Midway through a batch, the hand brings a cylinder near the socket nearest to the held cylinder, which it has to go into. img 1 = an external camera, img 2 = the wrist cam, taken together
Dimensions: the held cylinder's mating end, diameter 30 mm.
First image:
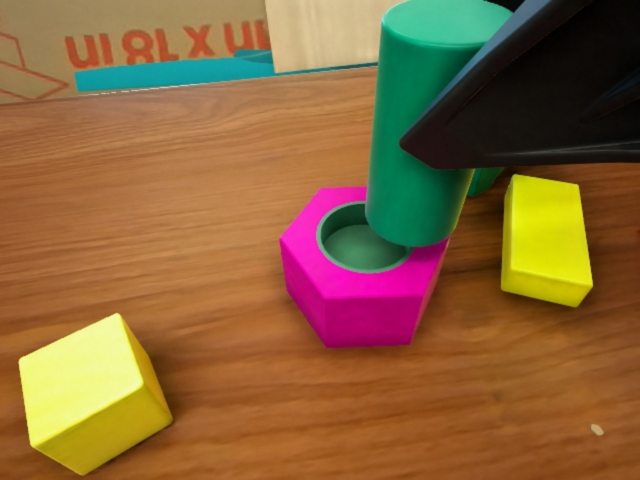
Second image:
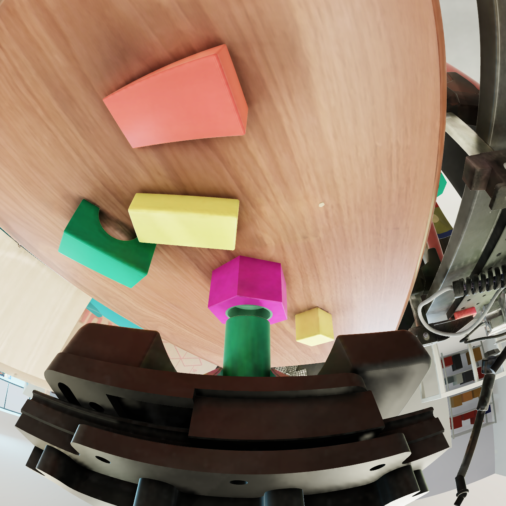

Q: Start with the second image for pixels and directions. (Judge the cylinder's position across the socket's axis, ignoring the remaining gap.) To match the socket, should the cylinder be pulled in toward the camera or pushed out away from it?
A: Pushed out
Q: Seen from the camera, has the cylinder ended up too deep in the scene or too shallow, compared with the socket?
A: Too shallow
